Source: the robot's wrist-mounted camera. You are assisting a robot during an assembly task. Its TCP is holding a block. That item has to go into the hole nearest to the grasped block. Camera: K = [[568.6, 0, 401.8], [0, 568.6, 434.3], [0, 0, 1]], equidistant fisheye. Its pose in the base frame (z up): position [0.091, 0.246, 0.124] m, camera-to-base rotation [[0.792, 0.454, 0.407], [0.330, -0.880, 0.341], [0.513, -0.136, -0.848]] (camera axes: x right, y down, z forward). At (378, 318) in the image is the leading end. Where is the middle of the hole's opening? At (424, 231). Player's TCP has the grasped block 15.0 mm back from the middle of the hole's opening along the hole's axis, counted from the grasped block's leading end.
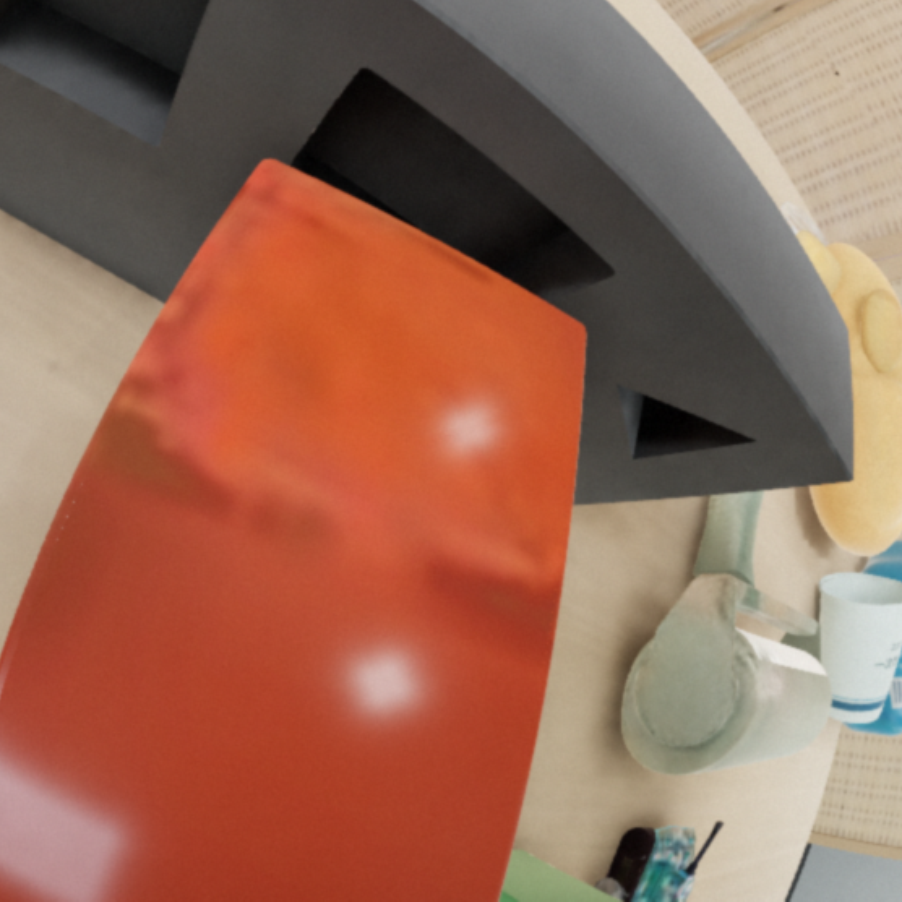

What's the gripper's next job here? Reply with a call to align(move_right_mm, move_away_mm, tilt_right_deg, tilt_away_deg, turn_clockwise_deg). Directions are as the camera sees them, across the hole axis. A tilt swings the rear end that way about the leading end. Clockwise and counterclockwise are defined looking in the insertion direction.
align(0.8, 0.2, -3, 10, 11)
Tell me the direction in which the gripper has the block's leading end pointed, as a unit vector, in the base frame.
[0.00, 0.98, -0.18]
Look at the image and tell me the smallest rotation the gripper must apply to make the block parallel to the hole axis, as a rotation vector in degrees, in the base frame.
[10, 0, 0]
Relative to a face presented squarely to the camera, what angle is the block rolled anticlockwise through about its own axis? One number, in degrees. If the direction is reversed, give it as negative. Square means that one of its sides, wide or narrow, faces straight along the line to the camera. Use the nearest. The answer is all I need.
-10
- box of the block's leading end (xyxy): [215, 150, 590, 430]
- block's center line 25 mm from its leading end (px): (312, 513)
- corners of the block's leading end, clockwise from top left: (265, 150), (590, 320), (451, 430), (215, 324)
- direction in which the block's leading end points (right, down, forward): [0.23, -0.84, 0.48]
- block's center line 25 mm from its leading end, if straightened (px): (294, 516)
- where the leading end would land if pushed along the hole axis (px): (419, 228)
